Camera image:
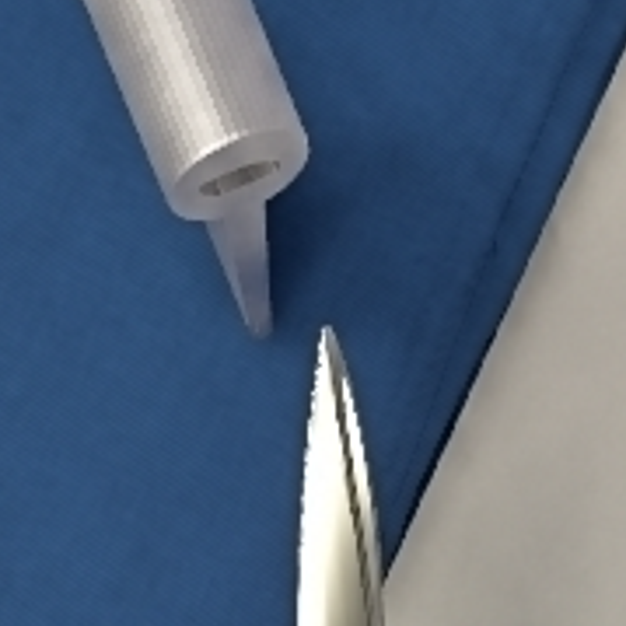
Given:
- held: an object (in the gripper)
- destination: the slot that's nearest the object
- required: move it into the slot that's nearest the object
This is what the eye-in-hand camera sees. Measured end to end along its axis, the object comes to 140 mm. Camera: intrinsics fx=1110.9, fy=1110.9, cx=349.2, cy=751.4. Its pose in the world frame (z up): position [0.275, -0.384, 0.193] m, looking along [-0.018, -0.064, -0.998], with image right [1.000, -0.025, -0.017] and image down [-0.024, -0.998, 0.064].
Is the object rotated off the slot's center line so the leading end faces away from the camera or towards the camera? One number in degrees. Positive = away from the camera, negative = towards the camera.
-11
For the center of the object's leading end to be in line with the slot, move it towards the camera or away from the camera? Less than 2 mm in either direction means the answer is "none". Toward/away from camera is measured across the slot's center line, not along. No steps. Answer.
none
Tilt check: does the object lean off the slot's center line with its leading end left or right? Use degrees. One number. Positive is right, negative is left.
21
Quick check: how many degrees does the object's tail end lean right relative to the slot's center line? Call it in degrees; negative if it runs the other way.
-21
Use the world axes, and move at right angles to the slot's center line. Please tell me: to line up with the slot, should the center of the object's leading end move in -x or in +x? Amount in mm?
2.8 mm -x
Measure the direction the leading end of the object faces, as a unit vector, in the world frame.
[-0.01, 0.98, 0.21]
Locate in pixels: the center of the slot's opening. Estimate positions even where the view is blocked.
(239, 177)
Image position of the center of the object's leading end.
(327, 325)
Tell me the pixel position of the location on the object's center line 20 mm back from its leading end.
(334, 499)
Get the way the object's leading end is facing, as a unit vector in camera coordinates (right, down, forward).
[-0.04, -0.96, -0.27]
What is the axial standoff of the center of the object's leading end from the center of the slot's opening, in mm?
19.4
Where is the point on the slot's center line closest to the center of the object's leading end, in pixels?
(303, 334)
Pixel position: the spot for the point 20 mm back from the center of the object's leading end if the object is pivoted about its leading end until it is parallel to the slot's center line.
(391, 484)
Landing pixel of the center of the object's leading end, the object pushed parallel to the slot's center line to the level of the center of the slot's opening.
(263, 168)
